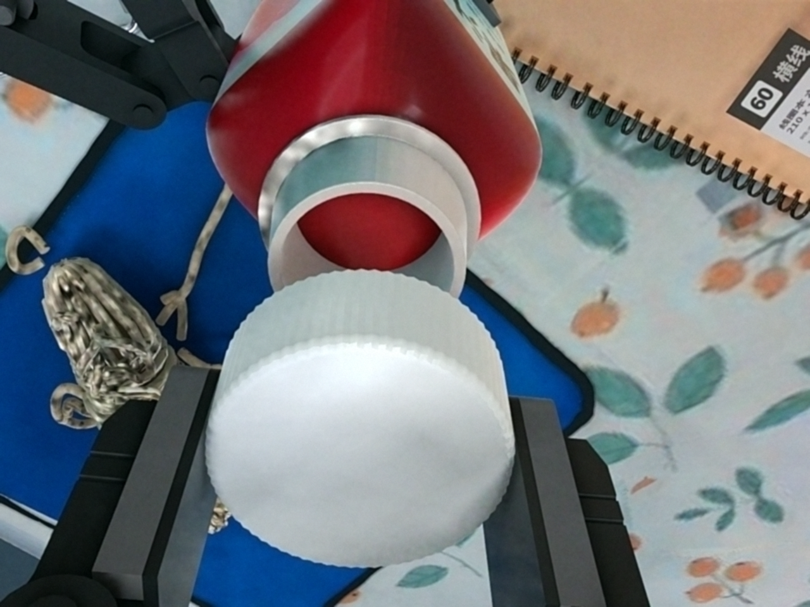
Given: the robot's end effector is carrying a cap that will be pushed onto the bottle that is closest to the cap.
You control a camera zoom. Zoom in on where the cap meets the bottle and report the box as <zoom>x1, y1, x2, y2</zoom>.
<zoom>200, 90, 700, 590</zoom>
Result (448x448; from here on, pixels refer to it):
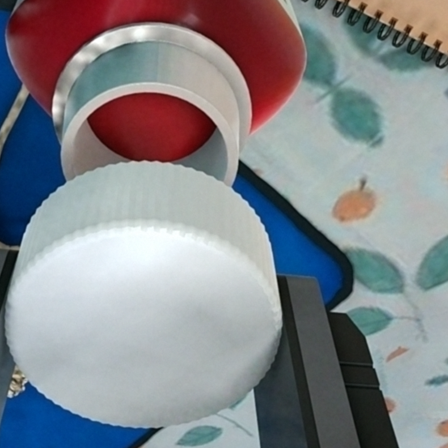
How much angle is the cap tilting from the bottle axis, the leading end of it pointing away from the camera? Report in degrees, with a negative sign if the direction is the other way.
2
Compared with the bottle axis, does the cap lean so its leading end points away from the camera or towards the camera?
Away
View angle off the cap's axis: 39°
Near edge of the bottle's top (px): (155, 81)
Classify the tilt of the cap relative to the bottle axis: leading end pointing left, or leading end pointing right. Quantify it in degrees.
1° left
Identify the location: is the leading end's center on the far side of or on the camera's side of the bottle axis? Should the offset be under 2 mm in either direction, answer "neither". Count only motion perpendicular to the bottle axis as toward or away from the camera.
Far side
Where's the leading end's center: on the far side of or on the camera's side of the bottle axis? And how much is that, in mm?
5 mm to the far side
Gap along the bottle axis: 24 mm
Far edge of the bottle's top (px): (145, 233)
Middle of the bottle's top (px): (149, 162)
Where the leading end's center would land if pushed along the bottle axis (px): (152, 184)
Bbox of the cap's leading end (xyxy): [20, 159, 271, 357]
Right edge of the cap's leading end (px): (271, 274)
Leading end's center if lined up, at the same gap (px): (143, 243)
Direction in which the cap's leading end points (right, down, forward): [-0.01, -0.54, 0.84]
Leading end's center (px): (147, 267)
